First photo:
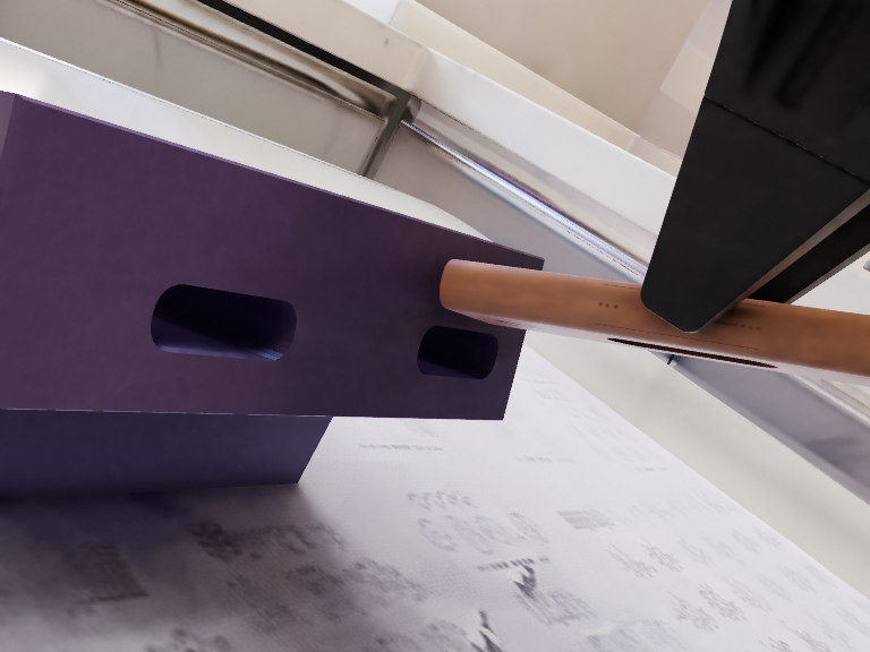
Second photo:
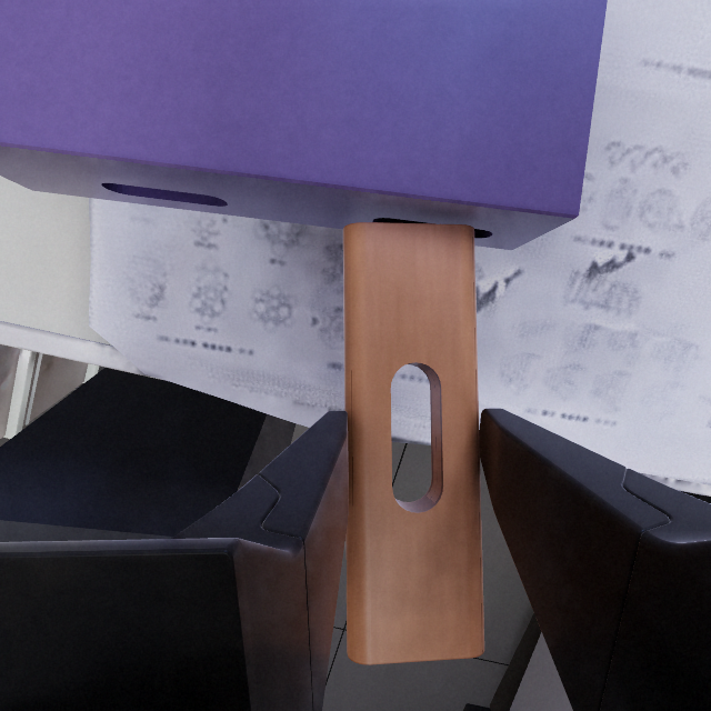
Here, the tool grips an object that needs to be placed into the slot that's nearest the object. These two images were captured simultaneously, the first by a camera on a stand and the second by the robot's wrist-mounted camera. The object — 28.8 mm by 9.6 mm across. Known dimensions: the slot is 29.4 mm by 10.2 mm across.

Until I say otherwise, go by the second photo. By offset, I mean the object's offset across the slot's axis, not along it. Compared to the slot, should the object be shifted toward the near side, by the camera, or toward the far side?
Toward the far side, 13.9 mm.

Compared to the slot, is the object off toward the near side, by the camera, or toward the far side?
Toward the near side, 13.9 mm.

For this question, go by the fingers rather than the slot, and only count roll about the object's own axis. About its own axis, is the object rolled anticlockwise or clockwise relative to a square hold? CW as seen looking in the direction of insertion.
clockwise

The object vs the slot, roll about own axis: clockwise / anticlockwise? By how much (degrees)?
clockwise, 4 degrees

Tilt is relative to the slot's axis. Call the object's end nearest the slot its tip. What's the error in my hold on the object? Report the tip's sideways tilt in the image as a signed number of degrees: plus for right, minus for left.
-8°

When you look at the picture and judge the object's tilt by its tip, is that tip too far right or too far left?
The tip is too far left.

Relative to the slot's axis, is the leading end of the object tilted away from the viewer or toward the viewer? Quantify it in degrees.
away, 5 degrees
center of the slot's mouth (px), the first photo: x=459, y=353
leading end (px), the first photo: x=472, y=292
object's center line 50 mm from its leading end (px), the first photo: x=725, y=331
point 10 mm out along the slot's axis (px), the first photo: x=499, y=366
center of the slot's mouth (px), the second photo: x=432, y=228
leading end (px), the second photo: x=408, y=230
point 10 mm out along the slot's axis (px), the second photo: x=427, y=269
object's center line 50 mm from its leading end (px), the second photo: x=412, y=460
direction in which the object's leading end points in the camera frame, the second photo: [-0.01, -1.00, 0.06]
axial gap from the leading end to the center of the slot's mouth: 4.0 mm
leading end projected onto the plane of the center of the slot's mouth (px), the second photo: x=410, y=211
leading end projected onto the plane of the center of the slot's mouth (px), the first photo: x=456, y=288

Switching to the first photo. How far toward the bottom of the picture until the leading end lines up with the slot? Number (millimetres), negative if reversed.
12.7
